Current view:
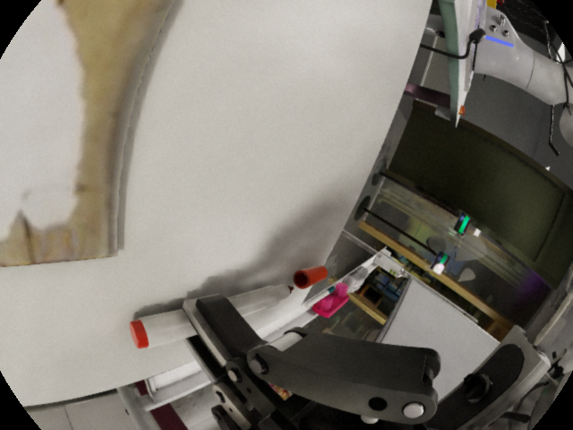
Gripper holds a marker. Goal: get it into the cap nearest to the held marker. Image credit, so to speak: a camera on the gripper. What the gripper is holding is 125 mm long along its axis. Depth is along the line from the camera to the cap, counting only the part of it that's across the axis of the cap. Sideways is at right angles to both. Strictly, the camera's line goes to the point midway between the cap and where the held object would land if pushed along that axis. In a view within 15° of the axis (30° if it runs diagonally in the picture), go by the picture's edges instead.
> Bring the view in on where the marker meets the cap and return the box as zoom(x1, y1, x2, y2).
zoom(250, 240, 350, 340)
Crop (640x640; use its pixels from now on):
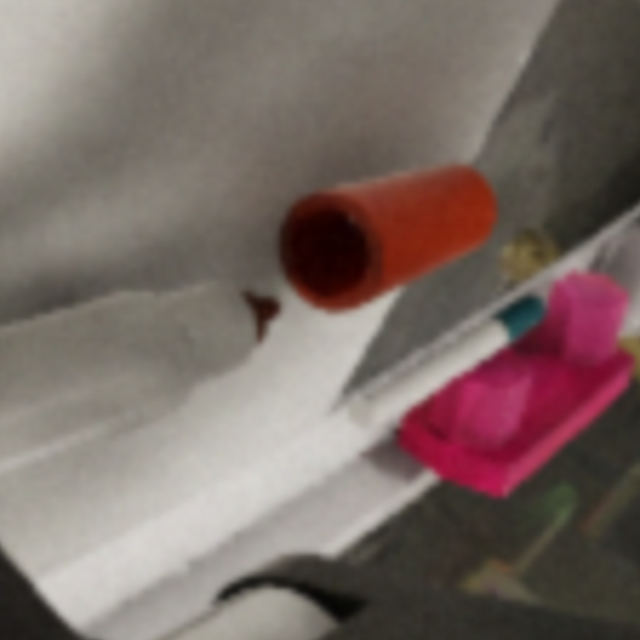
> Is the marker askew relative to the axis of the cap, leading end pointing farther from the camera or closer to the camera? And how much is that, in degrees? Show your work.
If it were straight, the marker would be seen about 37° from end-on
It's seen about 38° from end-on
Its rear end leans 38 - 37 = 1° farther from the camera, so its leading end points closer to the camera
=> closer, 1 degree
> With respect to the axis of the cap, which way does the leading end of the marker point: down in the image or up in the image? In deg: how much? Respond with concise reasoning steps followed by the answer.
Leading end at (279, 303)
30 mm back along its center line: (124, 361)
If it were straight, that would be at (125, 358)
The difference has a component of 2.4 px down in the image
At about 8.93 px/mm, that's 2.4 / 8.93 = 0.3 mm
Its rear end leans asin(0.3 / 30) = 1° that way, so its leading end points up in the image
=> up, 1 degree
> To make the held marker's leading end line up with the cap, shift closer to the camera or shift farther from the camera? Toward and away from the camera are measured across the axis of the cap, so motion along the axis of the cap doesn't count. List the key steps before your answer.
Leading end at (279, 303), cap at (328, 253)
Gap along the axis ≈ 8.2 mm
Pushed straight in, it lands at (314, 290)
Its miss has a component of 25.5 px farther from the camera
Scale that way ≈ 6.28 px/mm
Offset = 25.5 / 6.28 = 4.1 mm
=> closer
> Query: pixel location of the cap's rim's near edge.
(364, 239)
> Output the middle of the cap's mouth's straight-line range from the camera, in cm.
18.9 cm
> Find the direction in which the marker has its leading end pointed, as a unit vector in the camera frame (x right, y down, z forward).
[0.59, 0.04, 0.80]
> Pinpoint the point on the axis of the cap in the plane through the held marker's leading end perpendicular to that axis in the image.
(293, 265)
